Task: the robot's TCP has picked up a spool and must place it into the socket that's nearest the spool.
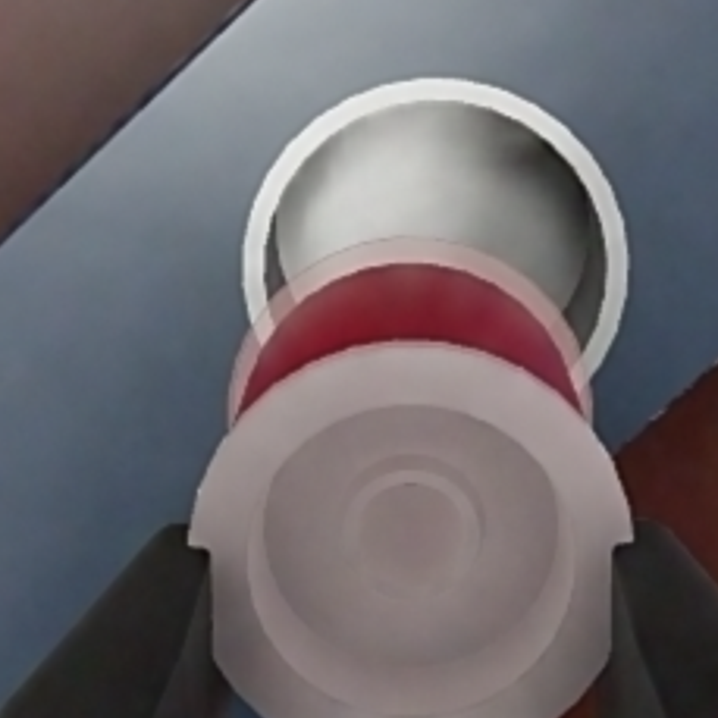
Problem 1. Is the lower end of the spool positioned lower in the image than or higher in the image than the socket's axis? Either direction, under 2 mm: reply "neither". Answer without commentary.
Lower

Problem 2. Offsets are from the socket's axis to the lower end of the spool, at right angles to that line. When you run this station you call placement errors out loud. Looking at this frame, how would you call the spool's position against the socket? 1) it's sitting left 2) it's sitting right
1

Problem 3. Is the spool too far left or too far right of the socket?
left
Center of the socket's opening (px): (435, 270)
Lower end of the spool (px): (410, 410)
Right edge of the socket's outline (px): (607, 270)
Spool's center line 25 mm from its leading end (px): (411, 546)
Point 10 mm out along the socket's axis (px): (437, 301)
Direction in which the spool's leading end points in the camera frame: [-0.01, -0.22, 0.98]
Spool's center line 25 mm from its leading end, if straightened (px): (411, 545)
